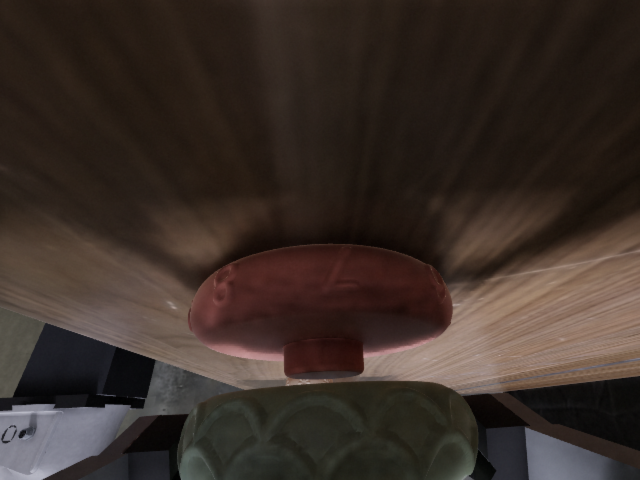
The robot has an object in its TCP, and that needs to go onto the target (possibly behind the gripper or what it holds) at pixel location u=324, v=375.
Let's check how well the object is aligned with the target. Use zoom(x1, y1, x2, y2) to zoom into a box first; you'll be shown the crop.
zoom(130, 90, 520, 480)
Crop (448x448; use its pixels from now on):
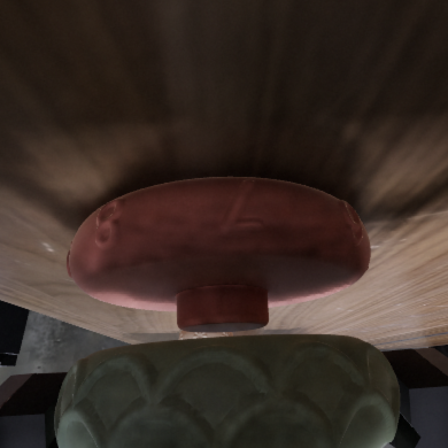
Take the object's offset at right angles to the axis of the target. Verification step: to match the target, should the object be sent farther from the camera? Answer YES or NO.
YES
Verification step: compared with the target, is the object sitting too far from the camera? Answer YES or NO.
NO
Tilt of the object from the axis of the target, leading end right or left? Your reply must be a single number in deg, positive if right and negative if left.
-1
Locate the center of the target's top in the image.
[223, 328]
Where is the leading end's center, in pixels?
[225, 347]
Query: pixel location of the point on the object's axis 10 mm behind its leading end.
[228, 401]
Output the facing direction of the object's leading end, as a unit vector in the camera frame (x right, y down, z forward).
[-0.05, -0.85, 0.52]
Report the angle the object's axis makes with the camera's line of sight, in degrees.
87
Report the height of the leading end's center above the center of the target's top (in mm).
6
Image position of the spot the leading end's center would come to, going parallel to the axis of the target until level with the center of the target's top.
[224, 320]
